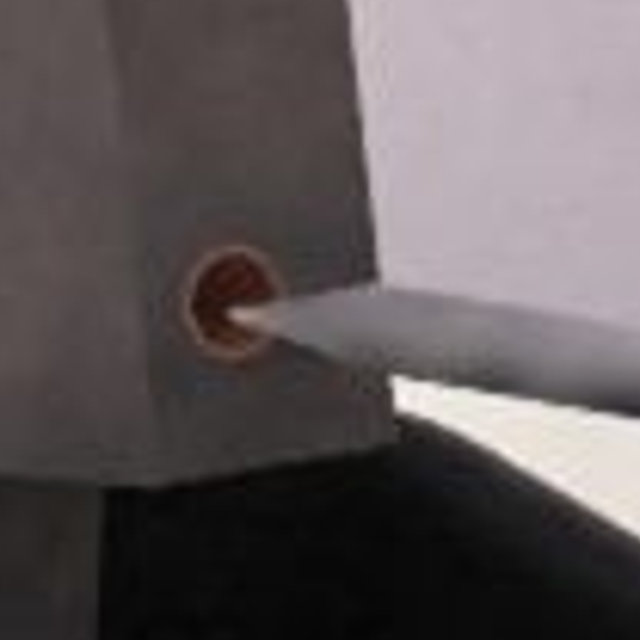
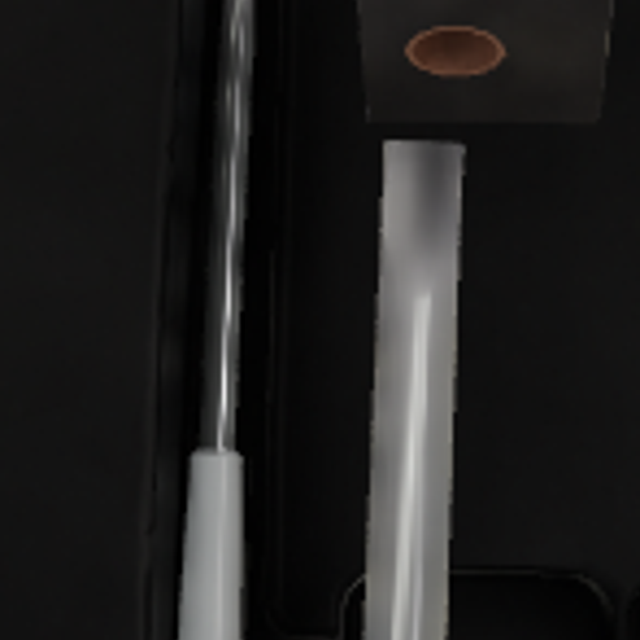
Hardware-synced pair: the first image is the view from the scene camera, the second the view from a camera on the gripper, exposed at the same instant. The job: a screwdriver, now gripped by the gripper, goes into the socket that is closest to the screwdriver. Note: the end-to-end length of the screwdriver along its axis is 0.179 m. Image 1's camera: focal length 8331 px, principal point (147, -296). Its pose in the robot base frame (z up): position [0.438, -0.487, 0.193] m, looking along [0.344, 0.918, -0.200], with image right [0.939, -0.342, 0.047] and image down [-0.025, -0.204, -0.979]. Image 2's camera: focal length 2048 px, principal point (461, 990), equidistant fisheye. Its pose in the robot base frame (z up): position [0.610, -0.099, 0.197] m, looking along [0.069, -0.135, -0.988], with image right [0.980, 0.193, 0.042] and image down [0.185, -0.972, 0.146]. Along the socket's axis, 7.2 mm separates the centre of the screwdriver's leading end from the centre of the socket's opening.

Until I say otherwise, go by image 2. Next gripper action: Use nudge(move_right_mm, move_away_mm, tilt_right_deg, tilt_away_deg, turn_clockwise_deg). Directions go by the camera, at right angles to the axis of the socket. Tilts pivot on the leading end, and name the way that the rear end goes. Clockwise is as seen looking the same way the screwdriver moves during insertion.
nudge(1.9, -0.1, 1, -3, 0)
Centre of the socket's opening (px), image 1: (234, 301)
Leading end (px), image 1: (269, 310)
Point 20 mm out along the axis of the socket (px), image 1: (415, 310)
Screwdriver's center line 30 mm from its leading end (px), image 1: (547, 356)
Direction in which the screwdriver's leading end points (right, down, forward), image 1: [-0.48, -0.02, 0.88]
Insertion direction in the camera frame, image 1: [-0.49, 0.04, 0.87]
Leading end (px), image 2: (423, 145)
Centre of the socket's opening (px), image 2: (455, 51)
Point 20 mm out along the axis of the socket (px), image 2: (450, 322)
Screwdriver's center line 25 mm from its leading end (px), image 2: (409, 511)
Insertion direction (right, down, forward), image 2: [0.01, -1.00, 0.09]
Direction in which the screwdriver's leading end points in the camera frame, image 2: [0.03, -1.00, 0.04]
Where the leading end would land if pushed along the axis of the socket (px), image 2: (426, 51)
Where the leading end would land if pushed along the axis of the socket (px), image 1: (205, 307)
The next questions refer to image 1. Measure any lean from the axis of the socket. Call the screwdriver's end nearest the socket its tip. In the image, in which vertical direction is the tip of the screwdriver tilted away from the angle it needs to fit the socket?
Up
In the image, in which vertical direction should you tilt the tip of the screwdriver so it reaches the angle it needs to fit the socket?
Down
